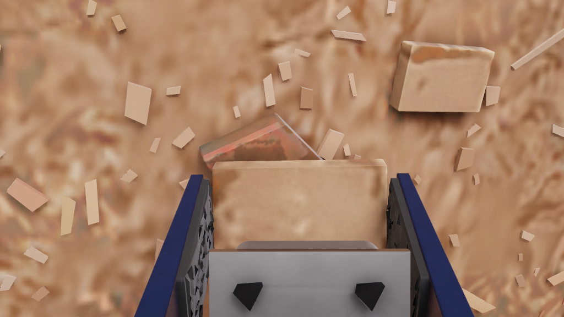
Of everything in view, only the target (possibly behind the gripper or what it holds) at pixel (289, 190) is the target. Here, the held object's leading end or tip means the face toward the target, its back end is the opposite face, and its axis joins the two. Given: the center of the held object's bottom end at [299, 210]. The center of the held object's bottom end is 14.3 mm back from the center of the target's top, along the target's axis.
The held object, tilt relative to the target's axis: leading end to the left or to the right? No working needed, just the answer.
Right
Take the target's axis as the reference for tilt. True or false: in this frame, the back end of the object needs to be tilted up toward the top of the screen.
False
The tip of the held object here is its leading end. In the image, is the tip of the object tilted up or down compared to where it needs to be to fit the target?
down
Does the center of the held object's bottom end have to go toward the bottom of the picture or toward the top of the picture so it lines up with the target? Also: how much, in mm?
0.6 mm up
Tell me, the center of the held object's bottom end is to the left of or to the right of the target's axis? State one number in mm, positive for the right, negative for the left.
-0.7
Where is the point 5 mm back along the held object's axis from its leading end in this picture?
[299, 215]
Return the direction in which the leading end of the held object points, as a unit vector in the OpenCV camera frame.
[0.01, -0.25, 0.97]
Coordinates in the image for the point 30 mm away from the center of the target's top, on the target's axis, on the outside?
[315, 231]
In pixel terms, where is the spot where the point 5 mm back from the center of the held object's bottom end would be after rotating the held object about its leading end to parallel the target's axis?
[303, 217]
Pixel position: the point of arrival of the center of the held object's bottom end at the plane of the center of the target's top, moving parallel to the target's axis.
[288, 192]
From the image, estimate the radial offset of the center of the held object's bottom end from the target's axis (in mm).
0.9
